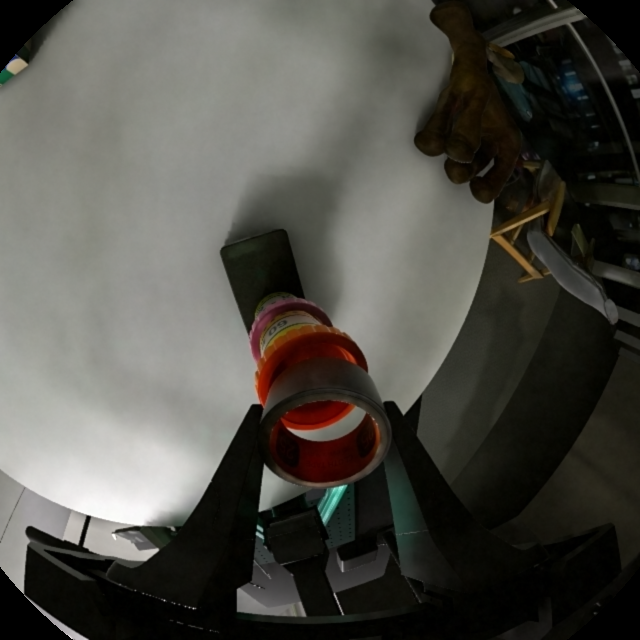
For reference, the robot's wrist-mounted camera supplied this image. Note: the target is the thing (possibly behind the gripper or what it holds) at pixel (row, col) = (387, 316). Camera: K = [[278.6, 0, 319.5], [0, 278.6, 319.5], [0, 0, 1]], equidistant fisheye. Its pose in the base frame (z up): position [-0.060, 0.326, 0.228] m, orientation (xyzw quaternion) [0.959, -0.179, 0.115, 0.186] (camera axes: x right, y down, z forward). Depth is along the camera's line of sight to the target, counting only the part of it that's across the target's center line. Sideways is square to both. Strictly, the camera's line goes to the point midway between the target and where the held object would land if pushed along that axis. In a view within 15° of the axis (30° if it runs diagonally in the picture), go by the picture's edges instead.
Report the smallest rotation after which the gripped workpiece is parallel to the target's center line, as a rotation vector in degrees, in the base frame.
[9, 13, 0]

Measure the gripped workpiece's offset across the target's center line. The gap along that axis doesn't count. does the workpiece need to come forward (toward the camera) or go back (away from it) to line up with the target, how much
forward, 5.1 mm

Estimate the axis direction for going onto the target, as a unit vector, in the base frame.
[0.00, 0.00, -1.00]

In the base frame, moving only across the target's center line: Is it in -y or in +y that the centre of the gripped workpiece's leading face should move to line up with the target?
+y

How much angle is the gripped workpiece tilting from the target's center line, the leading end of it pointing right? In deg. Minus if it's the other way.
12

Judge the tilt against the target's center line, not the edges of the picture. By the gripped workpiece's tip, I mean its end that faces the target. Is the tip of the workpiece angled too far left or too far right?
Too far right

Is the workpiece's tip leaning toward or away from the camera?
It's leaning away from the camera.

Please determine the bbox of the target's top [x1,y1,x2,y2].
[258, 333, 368, 431]

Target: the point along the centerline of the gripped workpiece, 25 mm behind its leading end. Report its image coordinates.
(325, 445)

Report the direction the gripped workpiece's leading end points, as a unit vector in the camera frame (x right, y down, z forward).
[-0.03, -0.26, 0.97]

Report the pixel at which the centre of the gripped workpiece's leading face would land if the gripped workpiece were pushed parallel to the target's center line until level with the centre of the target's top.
(317, 397)
